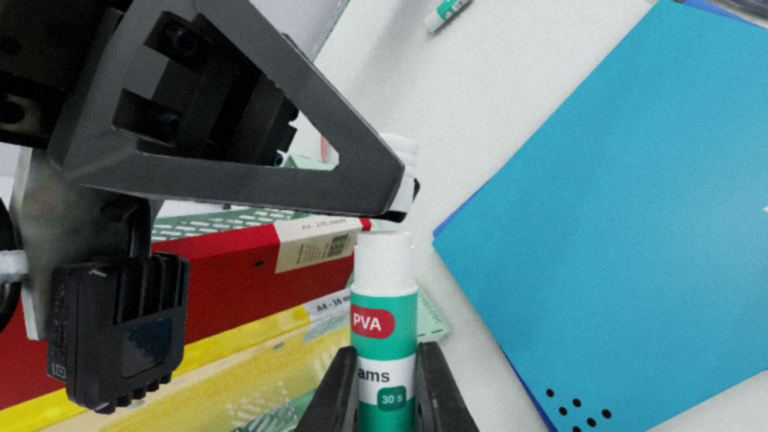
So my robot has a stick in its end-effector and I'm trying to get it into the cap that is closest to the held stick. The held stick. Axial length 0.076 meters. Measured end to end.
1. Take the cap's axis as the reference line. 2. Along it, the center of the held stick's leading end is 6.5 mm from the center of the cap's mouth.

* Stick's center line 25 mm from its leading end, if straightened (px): (374,318)
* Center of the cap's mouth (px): (377,208)
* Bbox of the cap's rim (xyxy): [347, 205, 407, 212]
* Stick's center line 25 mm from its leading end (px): (383,318)
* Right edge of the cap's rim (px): (407,212)
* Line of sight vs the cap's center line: 89 deg
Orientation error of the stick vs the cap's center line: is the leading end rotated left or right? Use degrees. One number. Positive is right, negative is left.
-6
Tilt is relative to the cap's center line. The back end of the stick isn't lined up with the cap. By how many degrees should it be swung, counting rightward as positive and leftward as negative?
-6°
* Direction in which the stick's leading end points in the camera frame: [0.01, -1.00, -0.01]
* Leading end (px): (384,232)
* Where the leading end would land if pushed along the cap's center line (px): (387,209)
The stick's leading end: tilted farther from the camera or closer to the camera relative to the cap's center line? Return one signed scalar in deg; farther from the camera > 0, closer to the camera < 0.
0
